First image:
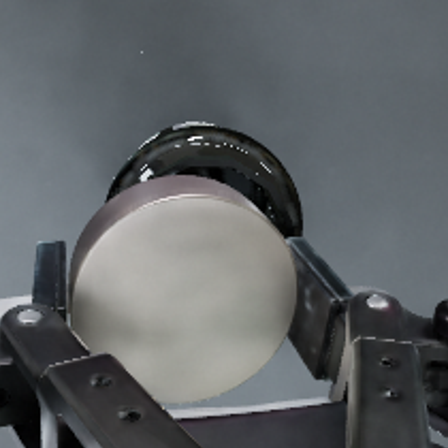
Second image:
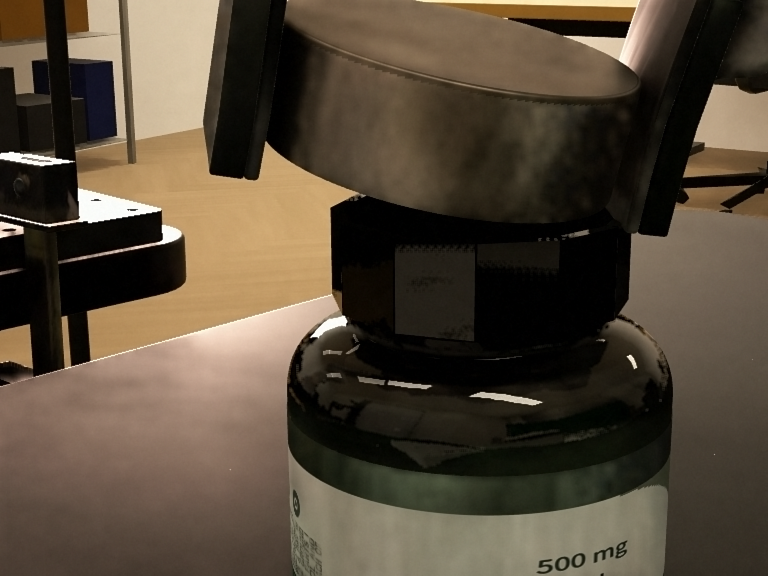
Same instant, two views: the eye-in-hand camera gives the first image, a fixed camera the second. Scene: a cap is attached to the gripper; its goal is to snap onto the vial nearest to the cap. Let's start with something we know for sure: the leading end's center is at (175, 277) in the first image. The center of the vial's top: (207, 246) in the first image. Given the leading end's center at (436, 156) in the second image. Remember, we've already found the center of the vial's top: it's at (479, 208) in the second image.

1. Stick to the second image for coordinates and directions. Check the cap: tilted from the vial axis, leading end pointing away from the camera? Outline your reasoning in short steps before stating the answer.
Leading end at (436, 156)
10 mm back along its center line: (449, 93)
If it were straight, that would be at (436, 90)
The difference has a component of 0.9 px toward the camera
At about 0.8 px/mm, that's 0.9 / 0.8 = 1.1 mm
Its back end leans asin(1.1 / 10) = 6° that way, so its leading end points away from the camera
=> Yes
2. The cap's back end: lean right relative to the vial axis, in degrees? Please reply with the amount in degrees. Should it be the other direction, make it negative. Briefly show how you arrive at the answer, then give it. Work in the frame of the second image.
Leading end at (436, 156)
10 mm back along its center line: (449, 93)
If it were straight, that would be at (436, 90)
The difference has a component of 13.6 px right
At about 6.66 px/mm, that's 13.6 / 6.66 = 2.0 mm
Its back end leans asin(2.0 / 10) = 12° that way, so its leading end points left
=> 12
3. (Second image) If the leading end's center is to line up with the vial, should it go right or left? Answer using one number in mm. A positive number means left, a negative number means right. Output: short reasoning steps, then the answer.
Leading end at (436, 156), vial at (479, 208)
Gap along the axis ≈ 9.9 mm
Pushed straight on, it lands at (435, 219)
Its miss has a component of 43.8 px left
Scale that way ≈ 6.35 px/mm
Offset = 43.8 / 6.35 = 6.9 mm
=> -6.9
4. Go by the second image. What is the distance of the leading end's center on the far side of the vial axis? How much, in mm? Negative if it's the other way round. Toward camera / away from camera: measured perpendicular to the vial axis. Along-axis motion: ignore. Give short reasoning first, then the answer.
Leading end at (436, 156), vial at (479, 208)
Gap along the axis ≈ 9.9 mm
Pushed straight on, it lands at (435, 219)
Its miss has a component of 10.9 px toward the camera
Scale that way ≈ 1.34 px/mm
Offset = 10.9 / 1.34 = 8.1 mm
=> -8.1
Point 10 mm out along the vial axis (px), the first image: (209, 254)
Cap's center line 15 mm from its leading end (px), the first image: (185, 302)
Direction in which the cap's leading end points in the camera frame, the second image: [-0.19, 0.90, 0.38]
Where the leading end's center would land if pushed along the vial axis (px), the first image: (175, 268)
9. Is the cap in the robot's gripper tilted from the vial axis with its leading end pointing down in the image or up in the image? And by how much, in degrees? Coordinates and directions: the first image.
Up, 9 deg
